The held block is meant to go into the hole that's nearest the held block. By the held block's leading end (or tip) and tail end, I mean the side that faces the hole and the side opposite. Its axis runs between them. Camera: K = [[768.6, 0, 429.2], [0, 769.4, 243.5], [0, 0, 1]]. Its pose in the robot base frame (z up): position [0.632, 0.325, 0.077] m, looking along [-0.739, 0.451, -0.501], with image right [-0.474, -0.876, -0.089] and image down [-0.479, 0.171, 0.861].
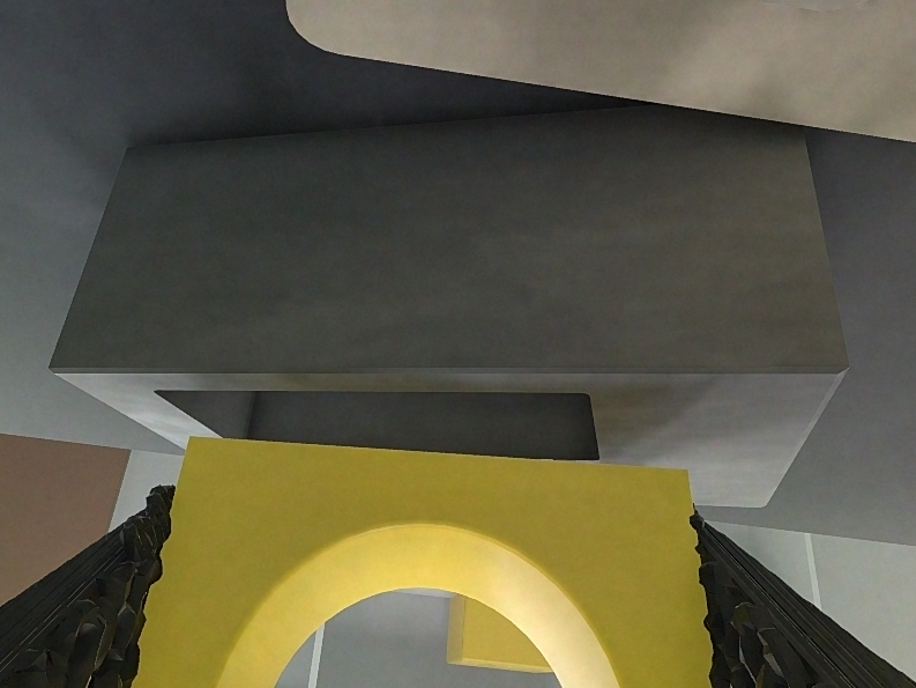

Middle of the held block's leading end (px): [434, 491]
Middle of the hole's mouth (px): [385, 427]
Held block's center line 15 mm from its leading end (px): [426, 617]
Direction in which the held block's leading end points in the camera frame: [0.06, -0.80, 0.60]
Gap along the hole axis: 9.5 mm
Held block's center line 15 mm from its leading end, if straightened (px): [423, 619]
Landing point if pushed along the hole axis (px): [440, 420]

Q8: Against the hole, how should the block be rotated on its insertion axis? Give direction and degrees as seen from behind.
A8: Anticlockwise 14°

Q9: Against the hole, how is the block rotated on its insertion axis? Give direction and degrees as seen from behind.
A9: Clockwise 14°

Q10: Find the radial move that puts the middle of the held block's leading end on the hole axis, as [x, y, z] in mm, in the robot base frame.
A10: [-1.1, 9.4, 0.0]

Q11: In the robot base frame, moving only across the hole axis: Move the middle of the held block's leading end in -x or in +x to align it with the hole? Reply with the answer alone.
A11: -x

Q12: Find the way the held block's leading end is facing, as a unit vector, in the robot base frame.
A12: [-0.09, 0.08, -0.99]

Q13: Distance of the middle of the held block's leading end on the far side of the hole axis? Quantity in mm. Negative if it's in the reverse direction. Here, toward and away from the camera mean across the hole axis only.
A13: -5.8

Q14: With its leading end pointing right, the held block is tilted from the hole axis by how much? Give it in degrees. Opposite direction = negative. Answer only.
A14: -1

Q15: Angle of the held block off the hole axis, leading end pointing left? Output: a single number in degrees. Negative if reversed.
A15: 1

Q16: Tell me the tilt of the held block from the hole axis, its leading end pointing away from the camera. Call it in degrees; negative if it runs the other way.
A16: 7

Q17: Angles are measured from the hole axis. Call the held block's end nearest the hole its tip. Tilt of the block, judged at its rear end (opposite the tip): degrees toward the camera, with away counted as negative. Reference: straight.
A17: 7°

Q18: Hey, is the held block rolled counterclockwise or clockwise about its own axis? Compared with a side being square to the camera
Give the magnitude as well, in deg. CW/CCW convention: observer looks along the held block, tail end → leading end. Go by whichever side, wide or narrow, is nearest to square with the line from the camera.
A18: 0°
